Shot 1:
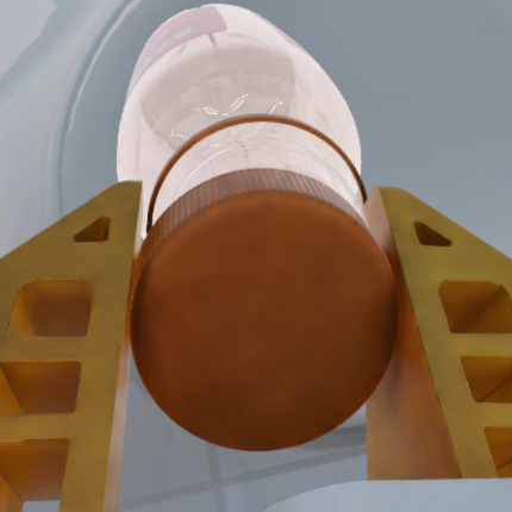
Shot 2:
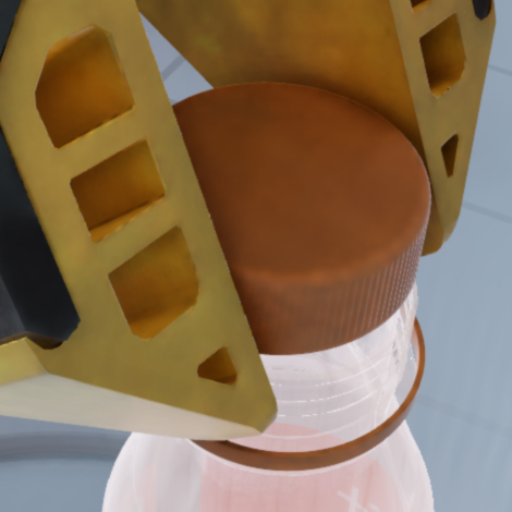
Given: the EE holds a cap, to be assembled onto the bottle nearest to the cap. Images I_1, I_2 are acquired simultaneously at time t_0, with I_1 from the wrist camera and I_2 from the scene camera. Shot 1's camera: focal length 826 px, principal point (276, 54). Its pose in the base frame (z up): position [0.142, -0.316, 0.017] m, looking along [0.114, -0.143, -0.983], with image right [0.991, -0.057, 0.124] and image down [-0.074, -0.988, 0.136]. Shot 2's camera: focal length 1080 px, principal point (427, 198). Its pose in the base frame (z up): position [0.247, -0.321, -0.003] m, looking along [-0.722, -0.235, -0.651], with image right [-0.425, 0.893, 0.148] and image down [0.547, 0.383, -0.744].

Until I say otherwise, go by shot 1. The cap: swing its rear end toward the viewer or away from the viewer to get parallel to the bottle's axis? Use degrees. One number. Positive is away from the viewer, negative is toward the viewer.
+1
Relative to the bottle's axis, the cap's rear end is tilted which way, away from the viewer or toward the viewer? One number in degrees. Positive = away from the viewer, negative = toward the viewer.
-1
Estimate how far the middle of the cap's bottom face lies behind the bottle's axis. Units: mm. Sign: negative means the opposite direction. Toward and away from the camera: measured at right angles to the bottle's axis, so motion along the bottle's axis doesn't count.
+4.3
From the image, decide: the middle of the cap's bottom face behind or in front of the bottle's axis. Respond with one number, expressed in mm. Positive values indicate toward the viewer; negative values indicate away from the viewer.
-4.3
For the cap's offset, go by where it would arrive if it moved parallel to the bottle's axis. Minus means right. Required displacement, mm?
-3.1 mm
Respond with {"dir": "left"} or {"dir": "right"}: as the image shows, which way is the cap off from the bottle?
{"dir": "left"}
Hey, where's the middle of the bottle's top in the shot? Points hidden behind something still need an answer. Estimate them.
(268, 252)
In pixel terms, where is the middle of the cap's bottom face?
(258, 290)
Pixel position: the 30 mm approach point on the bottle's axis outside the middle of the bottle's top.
(294, 339)
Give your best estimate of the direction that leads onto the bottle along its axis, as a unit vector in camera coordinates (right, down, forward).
[-0.12, -0.14, 0.98]
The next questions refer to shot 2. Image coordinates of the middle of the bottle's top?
(294, 282)
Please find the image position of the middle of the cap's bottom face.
(274, 242)
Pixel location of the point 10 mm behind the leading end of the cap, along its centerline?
(280, 188)
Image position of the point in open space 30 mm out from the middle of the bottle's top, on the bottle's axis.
(311, 109)
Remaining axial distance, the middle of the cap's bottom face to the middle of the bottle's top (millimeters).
3.4 mm
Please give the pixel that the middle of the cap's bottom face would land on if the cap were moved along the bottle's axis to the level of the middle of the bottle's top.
(273, 259)
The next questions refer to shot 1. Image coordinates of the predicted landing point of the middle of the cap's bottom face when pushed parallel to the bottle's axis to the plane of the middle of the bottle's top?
(256, 281)
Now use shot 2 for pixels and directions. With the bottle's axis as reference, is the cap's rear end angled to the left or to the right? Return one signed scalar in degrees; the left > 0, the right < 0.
-1
